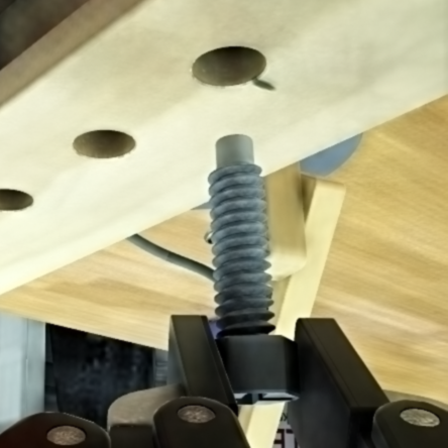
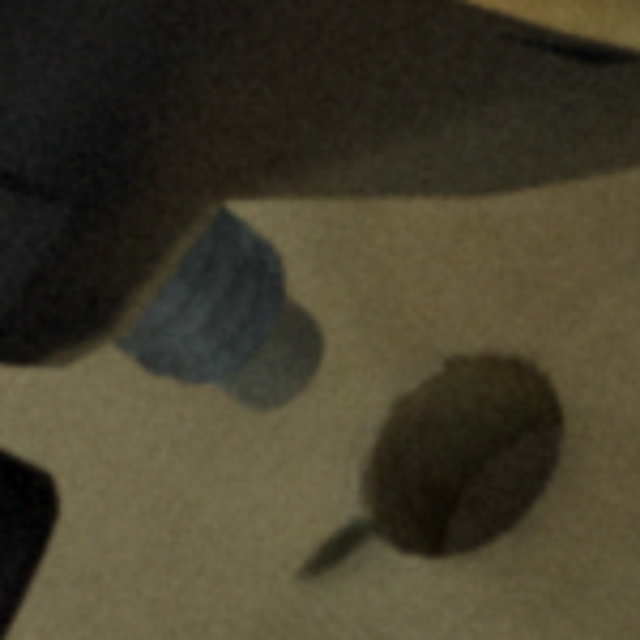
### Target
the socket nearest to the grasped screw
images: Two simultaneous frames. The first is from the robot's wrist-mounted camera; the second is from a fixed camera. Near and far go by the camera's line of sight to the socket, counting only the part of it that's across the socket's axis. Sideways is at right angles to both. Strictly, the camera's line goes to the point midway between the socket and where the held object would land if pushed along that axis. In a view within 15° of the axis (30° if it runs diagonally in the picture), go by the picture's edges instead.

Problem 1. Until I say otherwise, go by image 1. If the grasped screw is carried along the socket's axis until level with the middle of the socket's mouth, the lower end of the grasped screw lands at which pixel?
(230, 83)
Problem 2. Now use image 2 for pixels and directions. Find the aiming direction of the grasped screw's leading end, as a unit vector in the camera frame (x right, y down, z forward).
[0.61, 0.44, 0.66]
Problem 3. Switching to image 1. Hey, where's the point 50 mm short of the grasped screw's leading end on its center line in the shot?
(249, 392)
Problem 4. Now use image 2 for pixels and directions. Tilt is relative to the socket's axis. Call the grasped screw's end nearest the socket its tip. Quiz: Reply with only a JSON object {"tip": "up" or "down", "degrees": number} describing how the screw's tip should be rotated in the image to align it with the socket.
{"tip": "down", "degrees": 2.4}
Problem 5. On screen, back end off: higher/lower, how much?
Lower, 2.4°
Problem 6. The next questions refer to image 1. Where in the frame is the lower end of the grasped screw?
(233, 140)
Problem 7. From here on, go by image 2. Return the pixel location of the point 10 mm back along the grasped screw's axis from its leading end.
(187, 289)
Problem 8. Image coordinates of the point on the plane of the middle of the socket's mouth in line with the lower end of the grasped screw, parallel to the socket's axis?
(384, 457)
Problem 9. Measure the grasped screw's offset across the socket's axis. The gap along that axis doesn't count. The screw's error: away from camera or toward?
Away from the camera.
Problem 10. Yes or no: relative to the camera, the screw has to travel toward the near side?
Yes
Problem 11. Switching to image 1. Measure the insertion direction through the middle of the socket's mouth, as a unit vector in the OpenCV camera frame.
[0.01, -0.95, 0.31]
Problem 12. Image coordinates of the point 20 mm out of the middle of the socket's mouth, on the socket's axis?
(234, 160)
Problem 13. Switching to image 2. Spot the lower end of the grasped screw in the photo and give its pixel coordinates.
(280, 363)
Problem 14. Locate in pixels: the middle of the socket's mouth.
(462, 454)
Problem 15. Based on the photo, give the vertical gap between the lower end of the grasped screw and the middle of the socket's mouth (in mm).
13 mm
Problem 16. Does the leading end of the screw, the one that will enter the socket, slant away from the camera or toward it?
toward
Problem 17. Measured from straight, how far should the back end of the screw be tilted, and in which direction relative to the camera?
3.2°, toward the camera
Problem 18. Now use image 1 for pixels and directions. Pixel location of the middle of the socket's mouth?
(229, 68)
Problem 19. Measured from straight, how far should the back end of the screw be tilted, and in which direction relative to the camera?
4.0°, toward the camera
